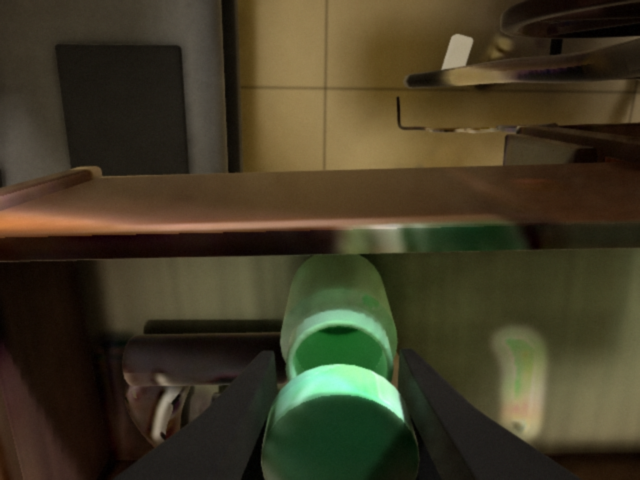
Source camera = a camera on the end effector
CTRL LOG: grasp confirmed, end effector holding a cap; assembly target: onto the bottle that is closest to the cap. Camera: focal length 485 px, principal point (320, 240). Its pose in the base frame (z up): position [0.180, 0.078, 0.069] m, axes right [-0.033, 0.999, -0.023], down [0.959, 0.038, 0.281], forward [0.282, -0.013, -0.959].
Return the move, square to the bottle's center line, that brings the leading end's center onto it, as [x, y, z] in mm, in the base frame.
[-5.2, 0.1, 0.0]

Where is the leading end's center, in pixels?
(338, 426)

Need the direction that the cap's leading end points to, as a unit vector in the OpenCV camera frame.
[0.01, -0.27, 0.96]

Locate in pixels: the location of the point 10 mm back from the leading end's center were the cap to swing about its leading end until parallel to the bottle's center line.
(339, 461)

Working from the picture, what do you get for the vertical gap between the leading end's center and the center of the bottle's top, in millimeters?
12.8 mm

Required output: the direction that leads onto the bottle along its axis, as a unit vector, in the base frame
[0.00, 0.00, -1.00]

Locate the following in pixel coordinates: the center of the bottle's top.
(339, 370)

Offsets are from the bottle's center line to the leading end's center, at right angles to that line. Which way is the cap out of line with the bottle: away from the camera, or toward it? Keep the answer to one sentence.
It is out of line away from the camera.

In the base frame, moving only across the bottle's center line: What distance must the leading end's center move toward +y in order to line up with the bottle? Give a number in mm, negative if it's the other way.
0.1

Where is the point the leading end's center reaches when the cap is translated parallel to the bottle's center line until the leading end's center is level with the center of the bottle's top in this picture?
(337, 390)

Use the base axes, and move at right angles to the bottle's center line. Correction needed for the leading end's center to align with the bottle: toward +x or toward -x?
-x

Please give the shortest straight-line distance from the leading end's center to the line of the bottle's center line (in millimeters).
5.2 mm
